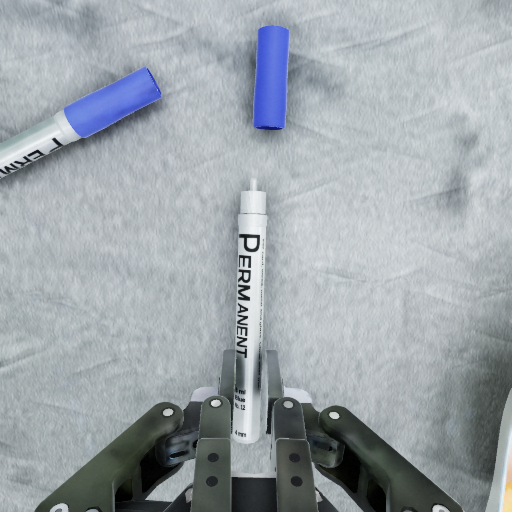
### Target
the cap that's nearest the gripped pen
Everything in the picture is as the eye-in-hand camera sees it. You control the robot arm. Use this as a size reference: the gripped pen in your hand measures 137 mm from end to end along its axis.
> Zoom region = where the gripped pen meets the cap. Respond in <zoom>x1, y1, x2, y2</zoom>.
<zoom>140, 80, 340, 280</zoom>
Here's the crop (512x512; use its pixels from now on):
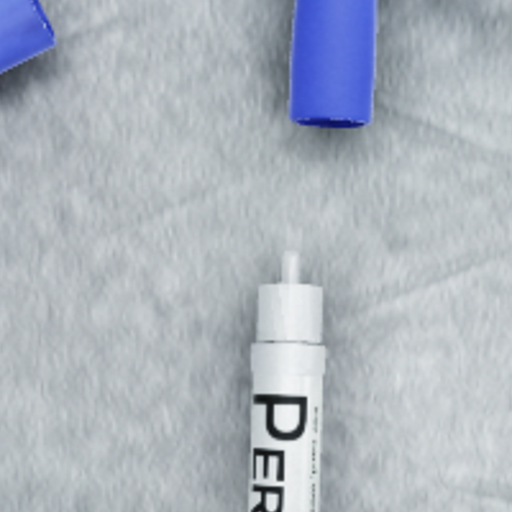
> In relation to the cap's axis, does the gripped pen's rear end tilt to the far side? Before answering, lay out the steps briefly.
If it were straight, the gripped pen would be seen about 90° from end-on
It's seen about 81° from end-on
Its rear end leans 90 - 81 = 9° to the near side, so its leading end points to the far side
Answer: No
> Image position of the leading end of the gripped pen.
(291, 249)
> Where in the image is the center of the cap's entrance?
(329, 123)
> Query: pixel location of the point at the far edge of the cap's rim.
(329, 127)
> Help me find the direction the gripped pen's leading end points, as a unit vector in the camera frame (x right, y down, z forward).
[0.03, -1.00, -0.04]
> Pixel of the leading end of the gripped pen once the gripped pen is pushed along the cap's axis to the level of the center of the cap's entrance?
(297, 119)
